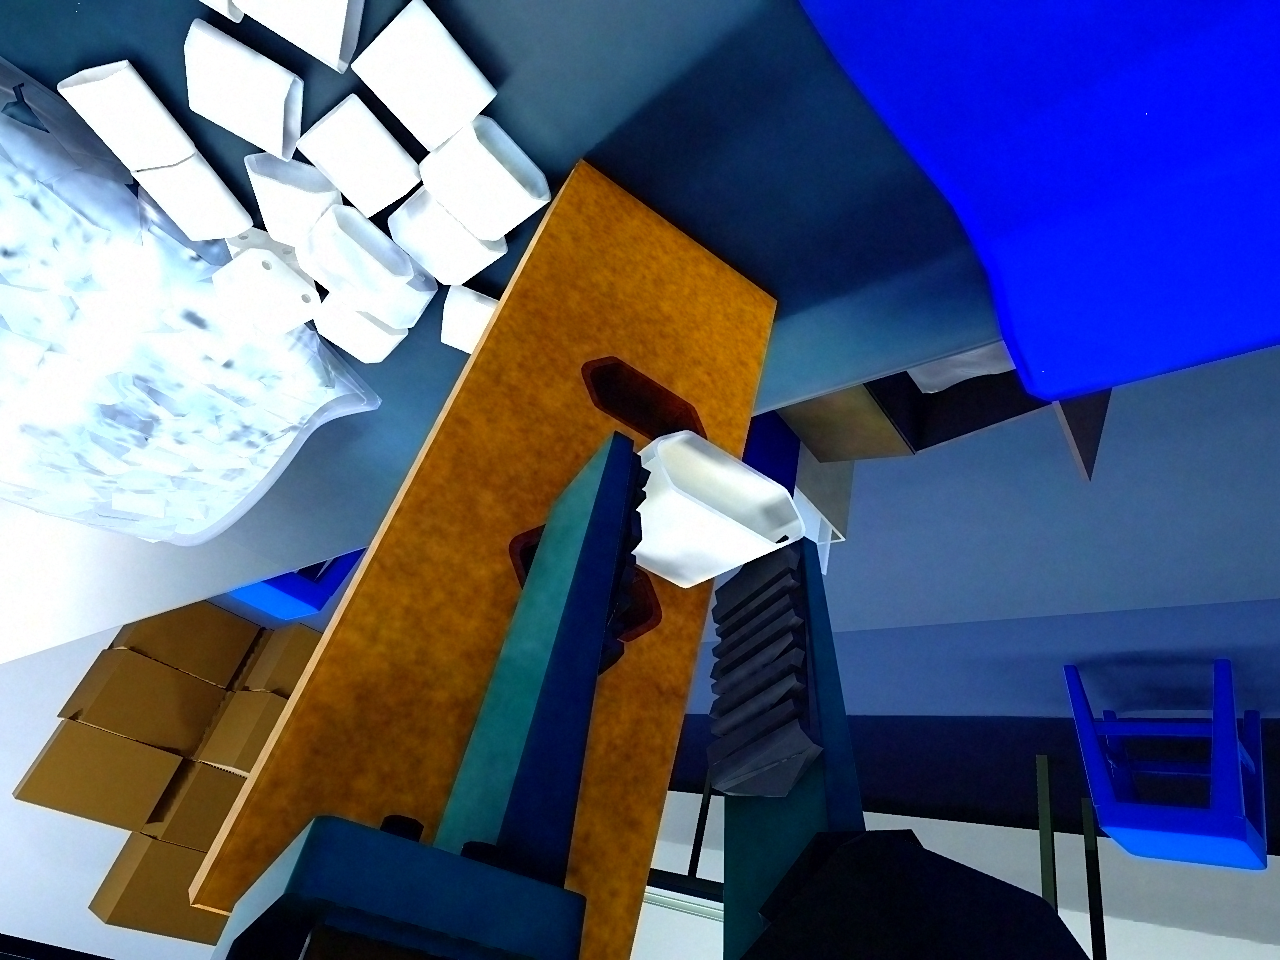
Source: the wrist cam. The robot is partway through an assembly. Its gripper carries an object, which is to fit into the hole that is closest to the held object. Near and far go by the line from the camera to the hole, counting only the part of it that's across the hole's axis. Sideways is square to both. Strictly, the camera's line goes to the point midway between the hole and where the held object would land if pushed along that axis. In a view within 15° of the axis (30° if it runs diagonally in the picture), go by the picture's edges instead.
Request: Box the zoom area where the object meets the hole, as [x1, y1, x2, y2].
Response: [380, 330, 780, 730]
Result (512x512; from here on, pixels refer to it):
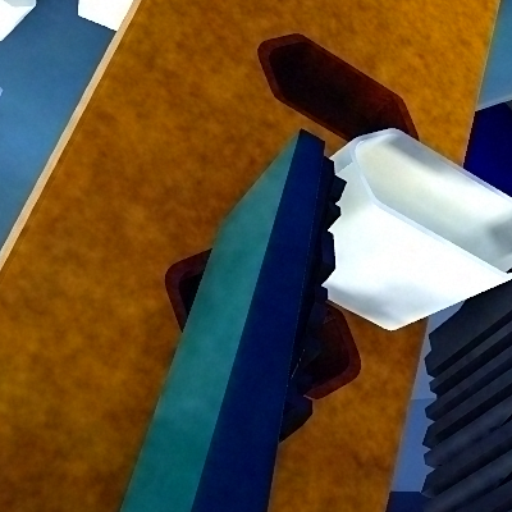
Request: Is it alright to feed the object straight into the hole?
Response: No. Shift the object 2 mm toward the bottom of the picture. Then push it straight in.
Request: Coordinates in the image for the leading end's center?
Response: x=340, y=268
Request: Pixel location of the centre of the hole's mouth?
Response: x=267, y=323
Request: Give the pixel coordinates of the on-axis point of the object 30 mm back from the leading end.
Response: x=446, y=206
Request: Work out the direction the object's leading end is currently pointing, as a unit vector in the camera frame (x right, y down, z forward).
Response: [-0.50, 0.36, 0.78]
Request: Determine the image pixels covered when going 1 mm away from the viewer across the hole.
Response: 4.4
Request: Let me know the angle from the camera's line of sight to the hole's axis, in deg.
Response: 31°
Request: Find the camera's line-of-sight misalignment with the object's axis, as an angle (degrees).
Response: 36°
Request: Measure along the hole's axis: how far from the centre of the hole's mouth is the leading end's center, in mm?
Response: 30 mm
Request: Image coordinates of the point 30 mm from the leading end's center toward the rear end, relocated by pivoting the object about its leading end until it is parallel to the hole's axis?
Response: x=447, y=209
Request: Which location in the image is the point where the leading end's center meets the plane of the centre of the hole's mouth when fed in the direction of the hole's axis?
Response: x=262, y=311
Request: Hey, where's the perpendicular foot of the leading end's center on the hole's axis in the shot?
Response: x=346, y=281
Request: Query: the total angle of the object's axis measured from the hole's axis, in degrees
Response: 1°
